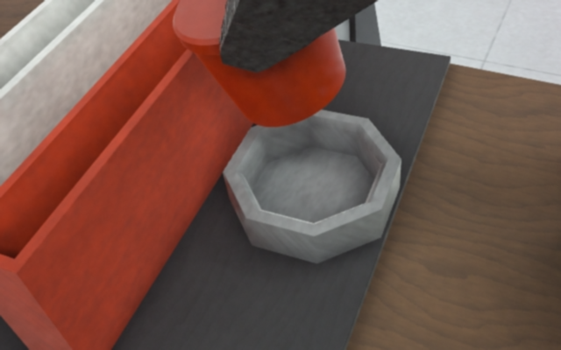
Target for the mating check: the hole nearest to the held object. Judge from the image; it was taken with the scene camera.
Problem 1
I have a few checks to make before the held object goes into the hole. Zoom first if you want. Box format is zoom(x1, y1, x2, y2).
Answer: zoom(190, 0, 490, 300)
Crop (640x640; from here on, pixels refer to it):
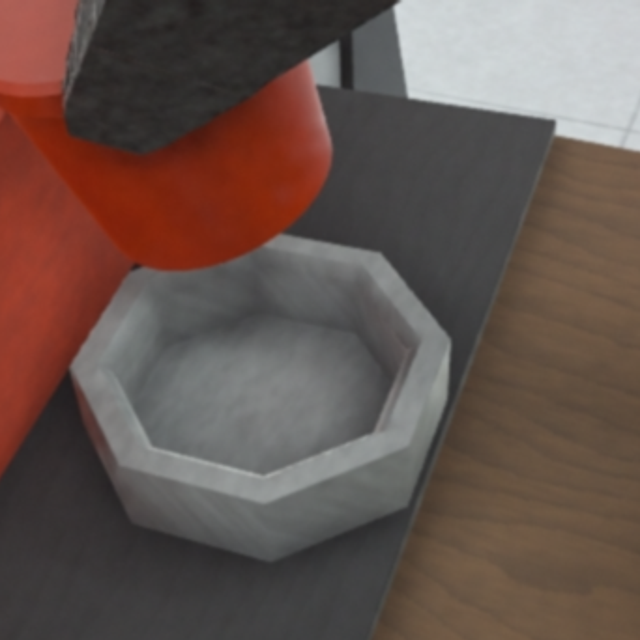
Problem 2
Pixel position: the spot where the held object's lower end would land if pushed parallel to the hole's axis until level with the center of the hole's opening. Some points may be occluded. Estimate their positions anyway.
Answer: [238, 357]
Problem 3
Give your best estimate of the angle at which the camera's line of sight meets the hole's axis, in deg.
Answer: 44 deg
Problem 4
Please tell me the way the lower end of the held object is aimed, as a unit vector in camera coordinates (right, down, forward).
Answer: [0.38, 0.62, 0.68]
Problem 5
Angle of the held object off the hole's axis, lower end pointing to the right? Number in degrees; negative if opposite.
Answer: 17
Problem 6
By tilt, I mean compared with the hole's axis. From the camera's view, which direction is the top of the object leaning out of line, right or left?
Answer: Left
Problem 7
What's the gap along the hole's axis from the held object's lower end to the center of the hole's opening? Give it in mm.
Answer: 33.7 mm
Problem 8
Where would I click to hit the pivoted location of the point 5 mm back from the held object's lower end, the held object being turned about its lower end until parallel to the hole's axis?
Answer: [215, 154]
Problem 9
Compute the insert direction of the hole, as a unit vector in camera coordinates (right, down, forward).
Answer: [0.10, 0.68, 0.73]
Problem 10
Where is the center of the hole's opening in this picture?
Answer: [257, 352]
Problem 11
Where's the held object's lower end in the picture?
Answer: [218, 184]
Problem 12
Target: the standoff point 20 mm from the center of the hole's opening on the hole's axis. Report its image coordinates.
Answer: [248, 255]
